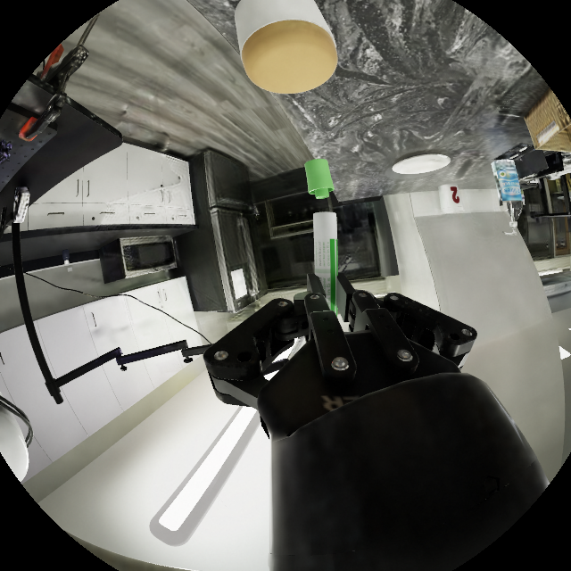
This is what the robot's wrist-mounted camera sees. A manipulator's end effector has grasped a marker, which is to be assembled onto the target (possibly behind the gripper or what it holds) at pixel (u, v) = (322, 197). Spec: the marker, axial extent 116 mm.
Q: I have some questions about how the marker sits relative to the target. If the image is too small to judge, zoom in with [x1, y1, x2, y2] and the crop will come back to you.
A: [270, 160, 370, 260]
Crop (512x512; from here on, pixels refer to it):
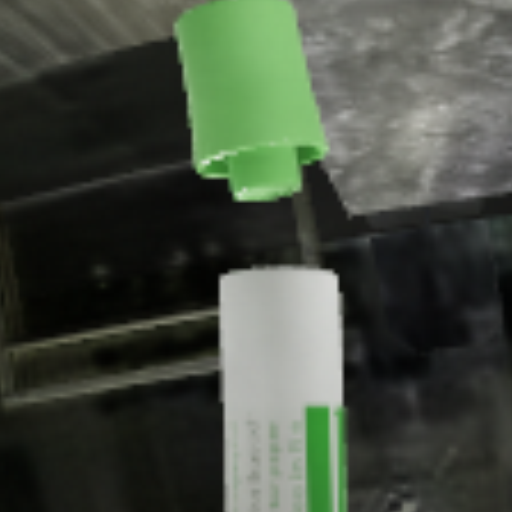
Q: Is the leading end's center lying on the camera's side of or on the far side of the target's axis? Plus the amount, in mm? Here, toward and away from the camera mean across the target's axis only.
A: Hard to tell from this view: somewhere between 3.0 mm to the camera's side and 11.0 mm to the far side. I'd look again from closer, or from another side.
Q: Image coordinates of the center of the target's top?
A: [268, 193]
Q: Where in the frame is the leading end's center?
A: [278, 275]
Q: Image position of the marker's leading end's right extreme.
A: [337, 273]
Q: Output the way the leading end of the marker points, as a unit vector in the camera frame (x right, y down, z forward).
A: [-0.04, -0.99, -0.17]
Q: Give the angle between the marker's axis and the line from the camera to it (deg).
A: 82
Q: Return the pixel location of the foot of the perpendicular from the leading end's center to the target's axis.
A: [281, 270]
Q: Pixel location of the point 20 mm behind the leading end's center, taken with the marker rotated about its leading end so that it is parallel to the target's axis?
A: [301, 412]
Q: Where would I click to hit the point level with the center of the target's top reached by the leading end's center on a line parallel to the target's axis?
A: [265, 200]
